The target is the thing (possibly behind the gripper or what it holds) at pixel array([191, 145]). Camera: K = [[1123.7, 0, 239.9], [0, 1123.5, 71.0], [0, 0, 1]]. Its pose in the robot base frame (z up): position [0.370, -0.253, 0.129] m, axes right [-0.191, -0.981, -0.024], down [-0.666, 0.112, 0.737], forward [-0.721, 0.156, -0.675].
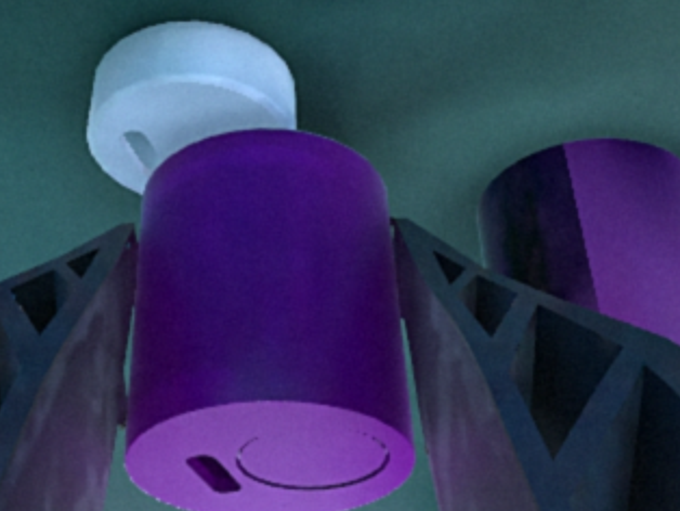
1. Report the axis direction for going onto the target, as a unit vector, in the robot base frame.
[0.00, 0.00, -1.00]
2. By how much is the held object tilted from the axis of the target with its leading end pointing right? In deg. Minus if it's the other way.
-1
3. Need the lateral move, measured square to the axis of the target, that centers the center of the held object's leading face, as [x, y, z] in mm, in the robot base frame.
[8.0, 6.7, 0.0]
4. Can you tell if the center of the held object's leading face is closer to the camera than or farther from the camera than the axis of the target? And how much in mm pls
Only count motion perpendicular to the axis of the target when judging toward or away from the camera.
6.3 mm farther
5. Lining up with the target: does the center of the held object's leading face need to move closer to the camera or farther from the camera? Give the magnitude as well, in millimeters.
6.3 mm closer
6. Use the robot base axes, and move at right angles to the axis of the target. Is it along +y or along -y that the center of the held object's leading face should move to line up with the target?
+y
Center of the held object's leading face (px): [264, 204]
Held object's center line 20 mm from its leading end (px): [267, 368]
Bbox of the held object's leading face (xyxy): [142, 126, 386, 269]
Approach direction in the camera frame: [0.02, -0.74, 0.68]
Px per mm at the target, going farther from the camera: 5.7
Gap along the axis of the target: 3.0 mm
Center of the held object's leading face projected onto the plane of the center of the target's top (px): [264, 182]
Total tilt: 2°
